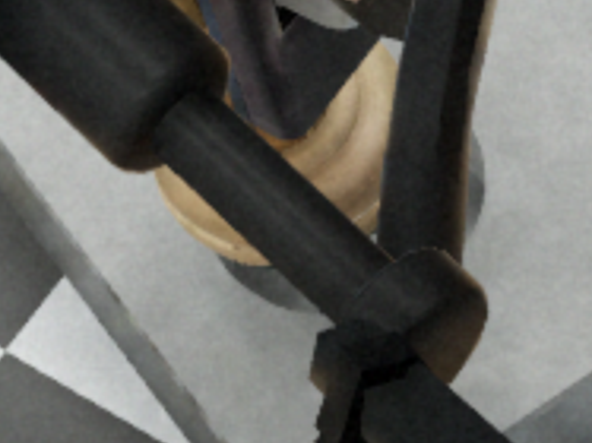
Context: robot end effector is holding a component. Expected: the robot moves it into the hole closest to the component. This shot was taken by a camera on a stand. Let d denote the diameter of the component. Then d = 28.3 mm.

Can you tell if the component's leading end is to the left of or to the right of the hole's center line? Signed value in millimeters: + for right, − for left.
-4.0
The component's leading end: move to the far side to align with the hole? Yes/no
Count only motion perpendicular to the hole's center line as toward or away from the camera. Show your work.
Lower end at x=290, y=155, hole at x=342, y=190
Gap along the axis ≈ 14.3 mm
Pushed straight in, it lands at x=315, y=220
Its miss has a component of 19.2 px to the near side
Scale that way ≈ 7.86 px/mm
Offset = 19.2 / 7.86 = 2.4 mm
So: yes
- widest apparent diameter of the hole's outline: 286 px
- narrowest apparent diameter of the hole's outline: 241 px
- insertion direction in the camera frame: [0.20, 0.48, 0.85]
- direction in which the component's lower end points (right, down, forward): [0.19, 0.46, 0.87]
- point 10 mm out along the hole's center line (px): x=325, y=144
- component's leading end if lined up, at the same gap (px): x=318, y=124
